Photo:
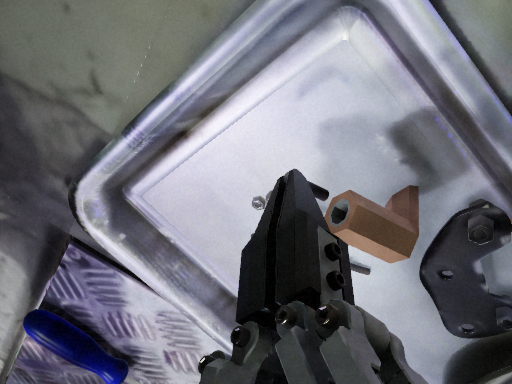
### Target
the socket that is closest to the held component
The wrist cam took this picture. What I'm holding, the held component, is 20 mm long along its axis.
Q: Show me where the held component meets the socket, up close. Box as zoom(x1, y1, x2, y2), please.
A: zoom(250, 150, 350, 250)
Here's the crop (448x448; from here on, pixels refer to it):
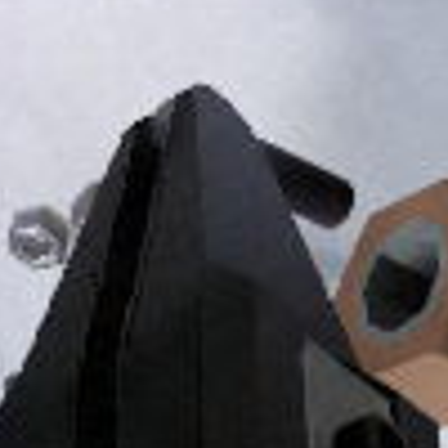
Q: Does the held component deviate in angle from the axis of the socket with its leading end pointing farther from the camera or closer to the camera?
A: farther
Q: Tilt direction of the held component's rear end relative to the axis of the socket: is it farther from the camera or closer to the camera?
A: closer
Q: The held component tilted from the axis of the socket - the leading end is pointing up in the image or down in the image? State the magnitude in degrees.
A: up, 1°
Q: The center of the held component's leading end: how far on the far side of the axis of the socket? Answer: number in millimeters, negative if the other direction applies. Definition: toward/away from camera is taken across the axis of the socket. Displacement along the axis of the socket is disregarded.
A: 3
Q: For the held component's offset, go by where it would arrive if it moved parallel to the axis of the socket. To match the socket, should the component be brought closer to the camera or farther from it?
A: Closer
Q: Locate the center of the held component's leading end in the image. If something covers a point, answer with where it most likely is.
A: [338, 205]
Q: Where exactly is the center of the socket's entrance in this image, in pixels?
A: [400, 280]
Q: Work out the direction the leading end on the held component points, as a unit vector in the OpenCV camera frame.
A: [0.80, 0.35, 0.50]
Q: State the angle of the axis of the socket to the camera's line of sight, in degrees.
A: 54°
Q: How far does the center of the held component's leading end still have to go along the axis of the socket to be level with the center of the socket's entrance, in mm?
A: 7 mm
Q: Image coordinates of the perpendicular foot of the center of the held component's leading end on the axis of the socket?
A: [339, 250]
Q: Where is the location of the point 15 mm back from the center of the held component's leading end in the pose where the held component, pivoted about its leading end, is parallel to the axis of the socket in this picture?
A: [203, 137]
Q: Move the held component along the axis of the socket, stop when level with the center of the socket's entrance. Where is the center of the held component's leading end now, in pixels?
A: [398, 235]
